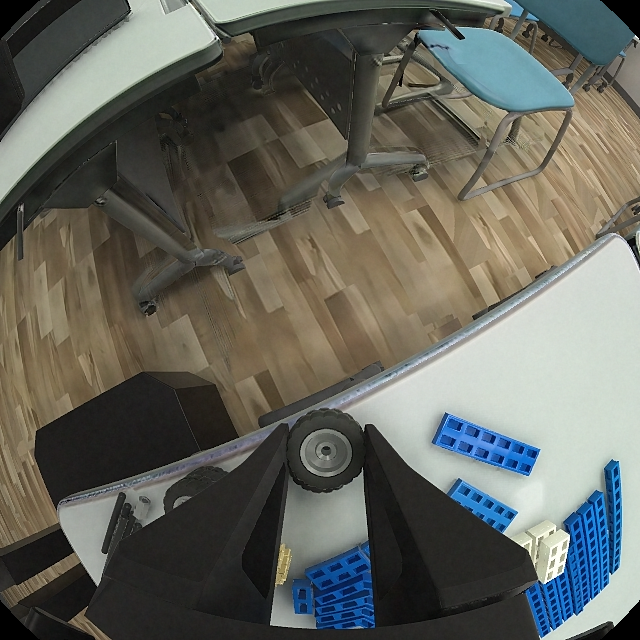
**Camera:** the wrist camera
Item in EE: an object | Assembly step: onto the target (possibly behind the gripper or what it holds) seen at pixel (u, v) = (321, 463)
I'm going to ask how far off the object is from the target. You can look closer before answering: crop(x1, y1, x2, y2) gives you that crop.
crop(230, 360, 410, 540)
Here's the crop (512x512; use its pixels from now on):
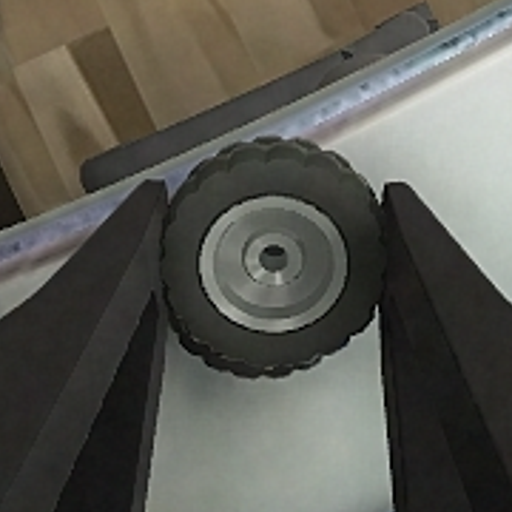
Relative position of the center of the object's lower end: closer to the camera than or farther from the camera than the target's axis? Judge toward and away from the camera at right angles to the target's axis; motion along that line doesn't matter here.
closer
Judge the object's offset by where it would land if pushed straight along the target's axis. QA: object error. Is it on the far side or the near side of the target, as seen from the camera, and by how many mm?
Near side, 9.7 mm
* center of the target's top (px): (259, 293)
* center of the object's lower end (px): (275, 236)
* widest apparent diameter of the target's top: 200 px
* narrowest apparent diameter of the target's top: 182 px
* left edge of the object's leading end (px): (169, 223)
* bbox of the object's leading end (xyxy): [169, 133, 381, 332]
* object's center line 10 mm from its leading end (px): (273, 257)
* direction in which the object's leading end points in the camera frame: [0.04, 0.14, 0.99]
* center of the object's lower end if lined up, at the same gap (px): (258, 298)
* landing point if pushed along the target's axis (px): (275, 232)
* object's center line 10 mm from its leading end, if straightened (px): (273, 256)
